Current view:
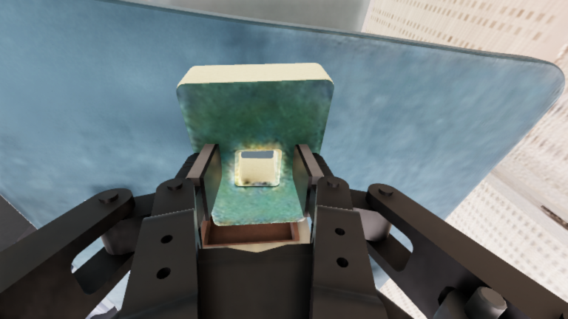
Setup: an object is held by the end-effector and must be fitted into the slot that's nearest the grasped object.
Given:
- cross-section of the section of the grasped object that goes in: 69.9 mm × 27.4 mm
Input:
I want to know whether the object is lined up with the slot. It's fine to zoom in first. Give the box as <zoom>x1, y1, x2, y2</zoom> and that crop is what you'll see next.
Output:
<zoom>100, 0, 400, 300</zoom>
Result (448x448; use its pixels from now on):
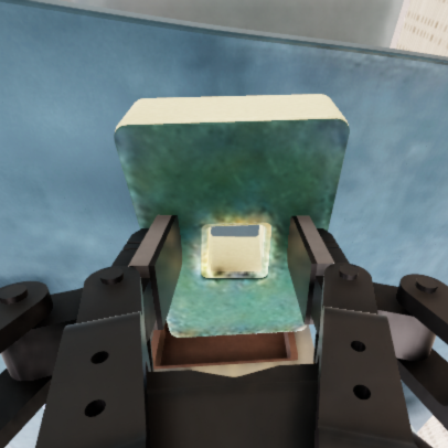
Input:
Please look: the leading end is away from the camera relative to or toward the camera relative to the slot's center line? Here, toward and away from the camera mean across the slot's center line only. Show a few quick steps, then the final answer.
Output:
Leading end at [239, 313], slot at [224, 337]
Gap along the axis ≈ 17.1 mm
Pushed straight in, it lands at [239, 332]
Its miss has a component of 4.2 px away from the camera
Scale that way ≈ 1.5 px/mm
Offset = 4.2 / 1.5 = 2.8 mm
So: away
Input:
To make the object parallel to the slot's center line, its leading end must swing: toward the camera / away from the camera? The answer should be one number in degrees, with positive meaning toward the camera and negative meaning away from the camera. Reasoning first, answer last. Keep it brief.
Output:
If it were straight, the object would be seen about 38° from end-on
It's seen about 38° from end-on
Its tail end leans 38 - 38 = 0°
So: 0
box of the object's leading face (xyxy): [173, 292, 303, 338]
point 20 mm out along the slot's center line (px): [224, 315]
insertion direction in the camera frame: [-0.07, 0.78, 0.62]
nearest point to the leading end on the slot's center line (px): [224, 319]
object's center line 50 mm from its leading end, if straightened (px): [239, 243]
